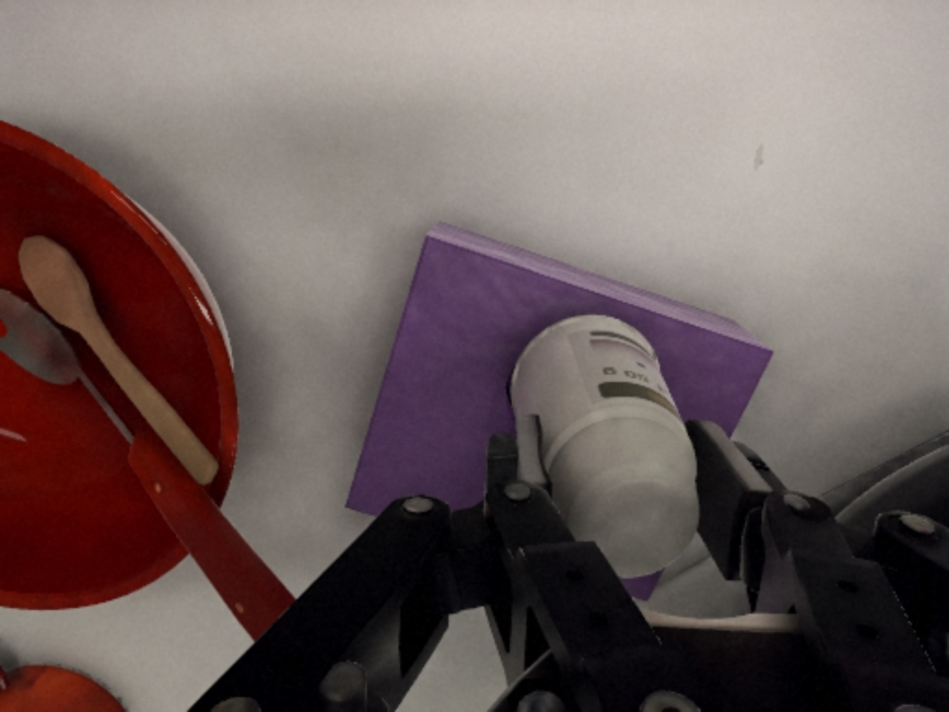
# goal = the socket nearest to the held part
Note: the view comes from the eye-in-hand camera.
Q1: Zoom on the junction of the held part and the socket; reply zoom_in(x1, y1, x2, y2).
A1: zoom_in(410, 240, 760, 590)
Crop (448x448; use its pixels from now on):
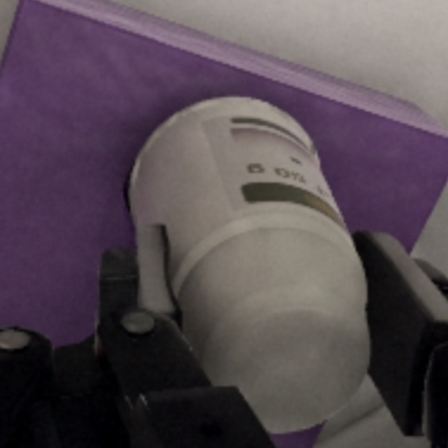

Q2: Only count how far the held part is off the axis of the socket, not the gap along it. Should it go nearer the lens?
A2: No

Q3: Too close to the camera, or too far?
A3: Too close.

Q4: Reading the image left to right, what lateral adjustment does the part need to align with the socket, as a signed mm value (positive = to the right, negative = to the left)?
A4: -3.1 mm

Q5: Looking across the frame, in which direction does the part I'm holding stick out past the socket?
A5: To the right.

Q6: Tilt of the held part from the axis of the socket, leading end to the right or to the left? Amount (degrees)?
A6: left, 1°

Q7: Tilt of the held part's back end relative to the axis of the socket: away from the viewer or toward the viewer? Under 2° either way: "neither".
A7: away

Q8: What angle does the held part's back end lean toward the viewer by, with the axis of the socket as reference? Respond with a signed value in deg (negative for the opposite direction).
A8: -4

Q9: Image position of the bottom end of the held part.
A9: [223, 187]

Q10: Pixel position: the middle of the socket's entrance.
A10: [215, 207]

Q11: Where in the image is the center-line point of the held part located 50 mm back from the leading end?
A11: [261, 300]

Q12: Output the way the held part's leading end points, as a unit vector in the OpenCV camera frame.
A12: [0.02, -0.37, 0.93]

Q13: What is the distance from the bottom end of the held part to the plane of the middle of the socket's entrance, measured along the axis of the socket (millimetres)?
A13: 4.4 mm

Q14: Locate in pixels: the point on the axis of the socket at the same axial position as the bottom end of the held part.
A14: [217, 214]

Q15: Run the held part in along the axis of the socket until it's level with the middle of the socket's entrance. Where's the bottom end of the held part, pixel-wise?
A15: [221, 181]
